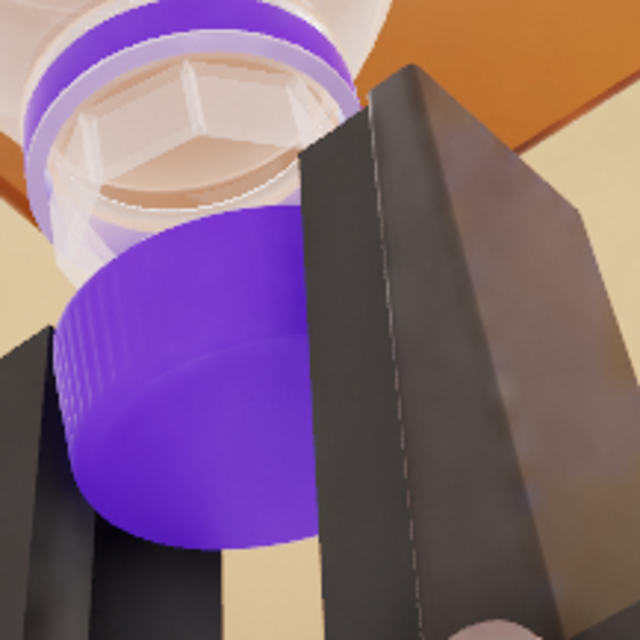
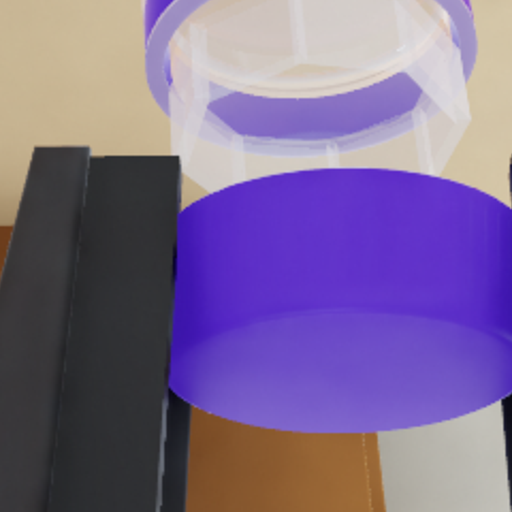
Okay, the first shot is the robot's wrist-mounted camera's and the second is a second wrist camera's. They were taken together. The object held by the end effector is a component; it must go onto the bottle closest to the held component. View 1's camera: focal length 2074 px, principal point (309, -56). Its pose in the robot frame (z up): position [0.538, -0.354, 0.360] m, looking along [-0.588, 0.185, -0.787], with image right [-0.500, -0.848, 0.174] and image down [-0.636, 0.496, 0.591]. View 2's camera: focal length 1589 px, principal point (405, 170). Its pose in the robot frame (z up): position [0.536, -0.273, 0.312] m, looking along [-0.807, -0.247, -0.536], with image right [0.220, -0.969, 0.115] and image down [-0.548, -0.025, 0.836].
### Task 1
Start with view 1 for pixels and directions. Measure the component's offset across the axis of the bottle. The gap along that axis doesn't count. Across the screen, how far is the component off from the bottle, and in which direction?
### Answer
1.5 mm to the right
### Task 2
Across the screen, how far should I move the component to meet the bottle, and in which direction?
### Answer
1.5 mm to the left
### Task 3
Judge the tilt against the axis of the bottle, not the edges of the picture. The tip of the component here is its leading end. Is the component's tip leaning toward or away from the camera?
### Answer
It's leaning toward the camera.
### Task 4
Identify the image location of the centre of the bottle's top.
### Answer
(213, 238)
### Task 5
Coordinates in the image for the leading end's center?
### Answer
(249, 328)
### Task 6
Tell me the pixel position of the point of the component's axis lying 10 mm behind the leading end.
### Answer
(269, 430)
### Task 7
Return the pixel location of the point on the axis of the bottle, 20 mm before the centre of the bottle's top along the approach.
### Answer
(247, 414)
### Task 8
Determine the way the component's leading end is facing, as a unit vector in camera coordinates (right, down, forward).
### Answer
[-0.18, -0.69, 0.70]
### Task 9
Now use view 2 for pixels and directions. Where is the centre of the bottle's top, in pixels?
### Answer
(321, 142)
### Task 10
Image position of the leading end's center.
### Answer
(345, 251)
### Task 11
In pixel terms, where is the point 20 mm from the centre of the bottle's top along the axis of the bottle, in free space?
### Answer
(341, 338)
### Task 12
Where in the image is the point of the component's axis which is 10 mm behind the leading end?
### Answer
(347, 358)
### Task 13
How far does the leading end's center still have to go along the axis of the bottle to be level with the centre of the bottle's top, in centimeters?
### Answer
1.10 cm
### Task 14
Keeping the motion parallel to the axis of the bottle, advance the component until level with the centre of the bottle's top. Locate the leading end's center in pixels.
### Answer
(334, 147)
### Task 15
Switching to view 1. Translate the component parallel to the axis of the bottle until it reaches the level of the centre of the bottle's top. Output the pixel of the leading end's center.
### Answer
(230, 235)
